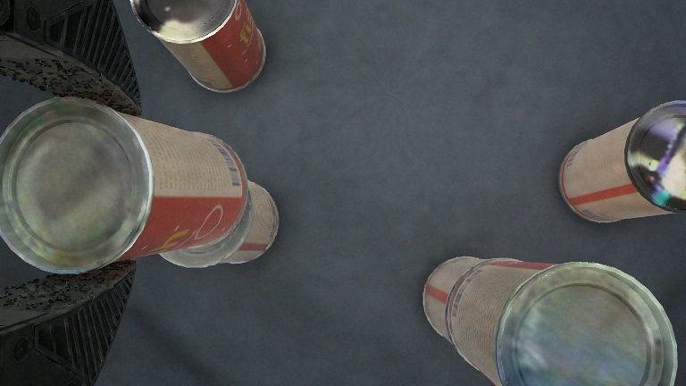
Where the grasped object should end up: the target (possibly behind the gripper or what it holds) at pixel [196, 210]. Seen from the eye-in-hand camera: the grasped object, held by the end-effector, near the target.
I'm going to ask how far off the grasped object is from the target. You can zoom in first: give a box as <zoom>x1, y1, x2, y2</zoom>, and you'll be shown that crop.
<zoom>20, 50, 310, 340</zoom>
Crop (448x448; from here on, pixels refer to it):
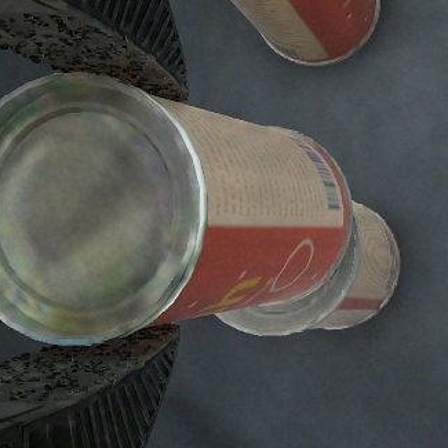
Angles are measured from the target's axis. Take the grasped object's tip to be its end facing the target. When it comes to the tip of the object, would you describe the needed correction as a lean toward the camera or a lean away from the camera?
Away
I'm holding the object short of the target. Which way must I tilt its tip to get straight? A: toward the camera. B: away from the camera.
B
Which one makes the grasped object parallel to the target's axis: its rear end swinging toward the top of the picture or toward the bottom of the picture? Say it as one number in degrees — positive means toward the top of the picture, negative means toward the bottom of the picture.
7
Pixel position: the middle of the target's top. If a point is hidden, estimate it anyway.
(272, 248)
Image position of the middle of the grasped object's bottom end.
(267, 216)
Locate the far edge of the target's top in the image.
(190, 221)
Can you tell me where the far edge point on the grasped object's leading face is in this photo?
(187, 190)
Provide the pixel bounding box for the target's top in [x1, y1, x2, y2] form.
[186, 161, 359, 336]
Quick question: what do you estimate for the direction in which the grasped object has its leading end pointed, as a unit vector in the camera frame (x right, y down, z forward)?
[0.15, 0.01, 0.99]
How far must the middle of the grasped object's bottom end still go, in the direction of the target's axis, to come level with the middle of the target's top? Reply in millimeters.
6.6 mm
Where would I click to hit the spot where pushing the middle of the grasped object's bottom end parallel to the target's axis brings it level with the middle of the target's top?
(274, 218)
